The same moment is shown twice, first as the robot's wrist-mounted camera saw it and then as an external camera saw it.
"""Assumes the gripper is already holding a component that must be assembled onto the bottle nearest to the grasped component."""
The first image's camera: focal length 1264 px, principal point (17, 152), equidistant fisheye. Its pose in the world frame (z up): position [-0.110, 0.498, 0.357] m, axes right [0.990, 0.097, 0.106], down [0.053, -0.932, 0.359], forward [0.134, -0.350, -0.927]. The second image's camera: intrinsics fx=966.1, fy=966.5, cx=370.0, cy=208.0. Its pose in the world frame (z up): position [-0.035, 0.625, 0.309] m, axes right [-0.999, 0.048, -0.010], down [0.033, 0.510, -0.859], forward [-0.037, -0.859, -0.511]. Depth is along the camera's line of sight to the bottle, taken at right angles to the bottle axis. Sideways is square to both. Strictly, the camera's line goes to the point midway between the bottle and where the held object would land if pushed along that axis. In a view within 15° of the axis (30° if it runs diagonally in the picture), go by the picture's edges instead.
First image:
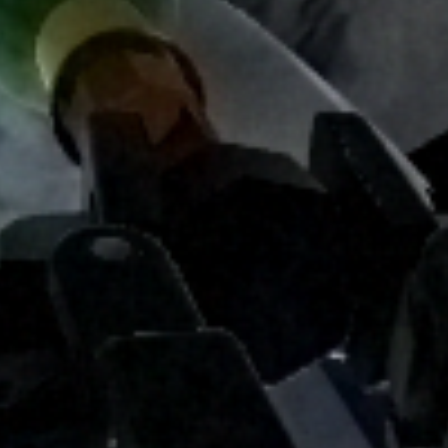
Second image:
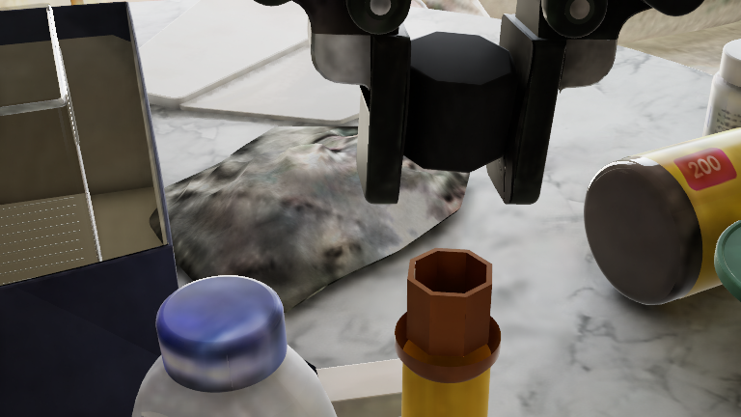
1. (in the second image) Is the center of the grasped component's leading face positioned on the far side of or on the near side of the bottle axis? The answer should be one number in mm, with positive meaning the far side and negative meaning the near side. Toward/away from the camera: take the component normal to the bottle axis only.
-2.0
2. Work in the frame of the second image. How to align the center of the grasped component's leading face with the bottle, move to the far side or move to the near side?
Far side
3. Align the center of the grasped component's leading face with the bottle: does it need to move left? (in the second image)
No
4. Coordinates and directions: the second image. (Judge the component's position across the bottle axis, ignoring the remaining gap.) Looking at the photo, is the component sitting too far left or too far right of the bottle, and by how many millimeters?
Too far left, 2.1 mm
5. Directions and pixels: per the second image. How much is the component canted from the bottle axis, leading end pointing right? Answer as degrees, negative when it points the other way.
-5
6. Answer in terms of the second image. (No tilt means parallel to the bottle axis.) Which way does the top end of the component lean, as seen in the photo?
Right
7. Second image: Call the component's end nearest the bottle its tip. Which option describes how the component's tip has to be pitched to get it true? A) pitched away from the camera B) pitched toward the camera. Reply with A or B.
B
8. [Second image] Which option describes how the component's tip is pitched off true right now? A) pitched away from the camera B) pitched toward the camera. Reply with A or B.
A
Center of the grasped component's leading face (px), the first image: (225, 234)
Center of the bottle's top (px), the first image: (151, 147)
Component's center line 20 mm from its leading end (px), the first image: (259, 286)
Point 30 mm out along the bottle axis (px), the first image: (195, 226)
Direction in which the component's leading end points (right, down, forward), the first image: [-0.04, -0.24, 0.97]
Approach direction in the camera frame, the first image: [-0.11, -0.36, 0.93]
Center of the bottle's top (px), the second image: (450, 271)
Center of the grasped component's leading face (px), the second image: (445, 142)
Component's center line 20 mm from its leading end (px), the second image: (457, 63)
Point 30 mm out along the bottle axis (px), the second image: (454, 163)
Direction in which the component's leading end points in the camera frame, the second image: [-0.07, 0.79, 0.61]
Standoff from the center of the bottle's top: 36.2 mm
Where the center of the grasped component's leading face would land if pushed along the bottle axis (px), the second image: (441, 275)
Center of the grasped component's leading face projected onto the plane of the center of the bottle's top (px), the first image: (166, 138)
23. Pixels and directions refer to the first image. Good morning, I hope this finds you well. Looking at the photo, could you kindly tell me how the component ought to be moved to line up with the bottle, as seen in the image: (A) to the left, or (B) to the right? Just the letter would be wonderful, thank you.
A
